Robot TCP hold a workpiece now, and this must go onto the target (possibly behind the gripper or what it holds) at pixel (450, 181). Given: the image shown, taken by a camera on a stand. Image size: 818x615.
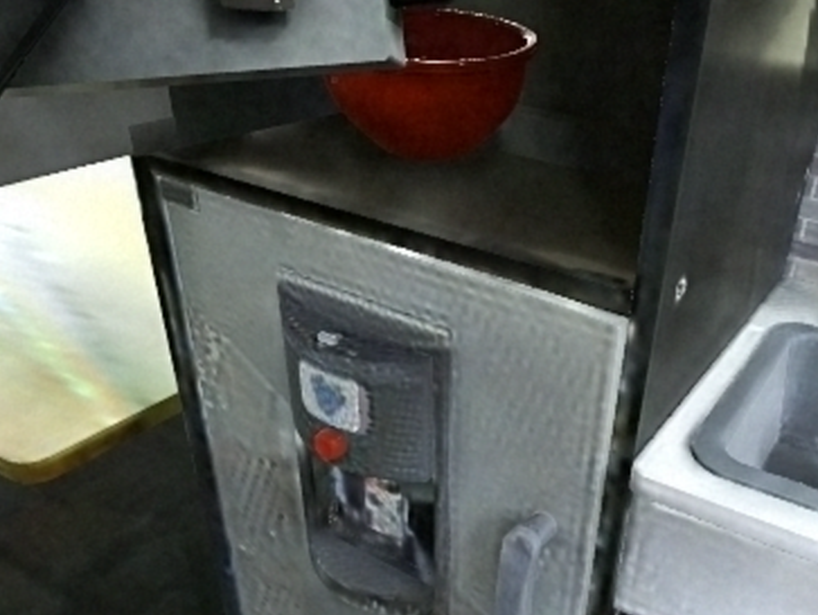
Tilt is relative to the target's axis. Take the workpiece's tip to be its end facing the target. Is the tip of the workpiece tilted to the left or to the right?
The tip is tilted to the right.

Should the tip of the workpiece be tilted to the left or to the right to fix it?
The tip should be tilted to the left.

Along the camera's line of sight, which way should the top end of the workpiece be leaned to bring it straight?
Away from the camera

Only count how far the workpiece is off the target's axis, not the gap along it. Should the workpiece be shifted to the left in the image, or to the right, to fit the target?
It should be shifted to the right.

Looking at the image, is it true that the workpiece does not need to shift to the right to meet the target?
No

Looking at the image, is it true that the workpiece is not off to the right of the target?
Yes
